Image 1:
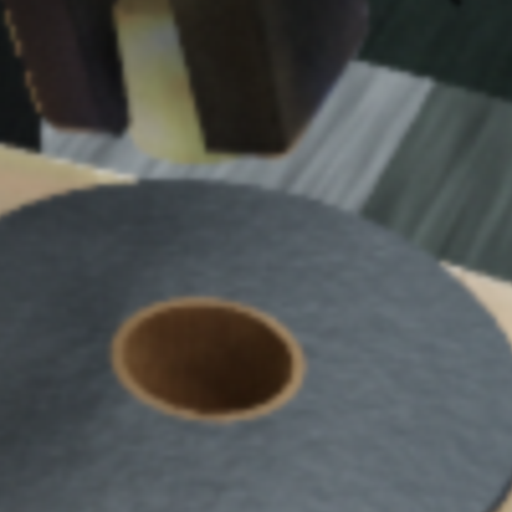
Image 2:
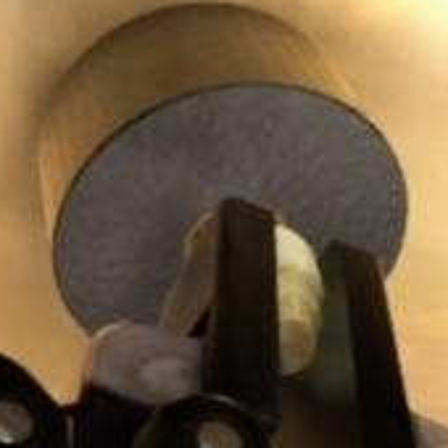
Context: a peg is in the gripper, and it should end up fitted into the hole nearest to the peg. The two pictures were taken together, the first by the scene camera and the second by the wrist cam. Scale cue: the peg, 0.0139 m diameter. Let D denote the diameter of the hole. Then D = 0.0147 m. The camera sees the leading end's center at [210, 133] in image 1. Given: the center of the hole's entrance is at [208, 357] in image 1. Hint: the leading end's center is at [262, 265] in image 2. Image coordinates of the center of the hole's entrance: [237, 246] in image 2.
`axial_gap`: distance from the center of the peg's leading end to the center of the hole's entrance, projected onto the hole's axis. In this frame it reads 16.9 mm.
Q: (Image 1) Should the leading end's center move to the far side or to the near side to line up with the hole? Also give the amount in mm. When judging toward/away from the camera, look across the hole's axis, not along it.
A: near side, 9.1 mm
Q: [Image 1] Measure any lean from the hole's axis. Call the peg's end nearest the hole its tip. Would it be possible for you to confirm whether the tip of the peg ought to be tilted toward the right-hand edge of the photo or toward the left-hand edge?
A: It ought to be tilted toward the left-hand edge.
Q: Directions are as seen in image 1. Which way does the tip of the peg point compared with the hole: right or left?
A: Right
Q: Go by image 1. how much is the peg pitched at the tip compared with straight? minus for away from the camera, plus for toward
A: +8°
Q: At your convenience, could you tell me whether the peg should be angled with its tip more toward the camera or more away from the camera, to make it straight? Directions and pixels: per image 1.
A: Away
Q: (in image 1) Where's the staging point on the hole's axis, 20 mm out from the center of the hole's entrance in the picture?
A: [225, 162]
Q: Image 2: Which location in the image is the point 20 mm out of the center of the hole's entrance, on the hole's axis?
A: [272, 329]
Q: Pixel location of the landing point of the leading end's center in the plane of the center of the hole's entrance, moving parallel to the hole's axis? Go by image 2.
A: [233, 198]
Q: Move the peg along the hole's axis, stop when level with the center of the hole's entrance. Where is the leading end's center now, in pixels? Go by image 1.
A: [198, 292]
